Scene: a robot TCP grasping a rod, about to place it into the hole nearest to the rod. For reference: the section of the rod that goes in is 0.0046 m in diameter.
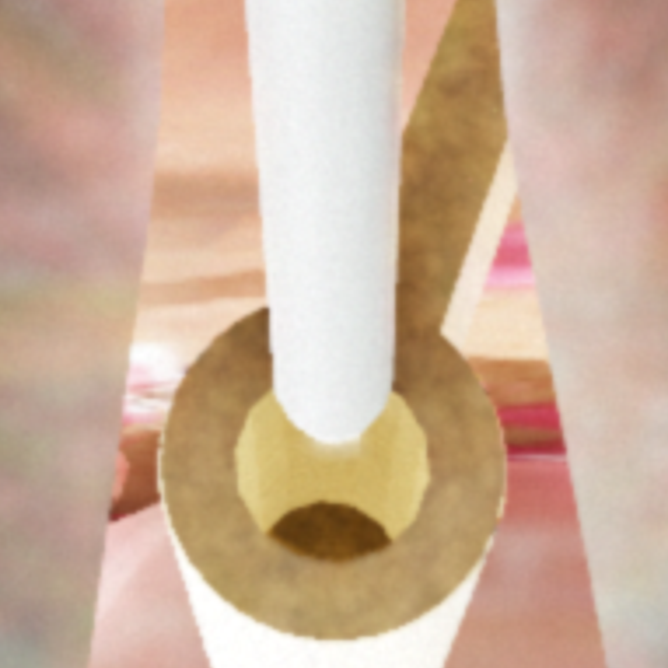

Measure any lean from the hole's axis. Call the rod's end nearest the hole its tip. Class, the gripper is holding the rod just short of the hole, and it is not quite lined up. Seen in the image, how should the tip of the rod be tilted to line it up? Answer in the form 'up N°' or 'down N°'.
up 7°
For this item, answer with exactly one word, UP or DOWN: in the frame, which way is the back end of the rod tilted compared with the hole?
UP
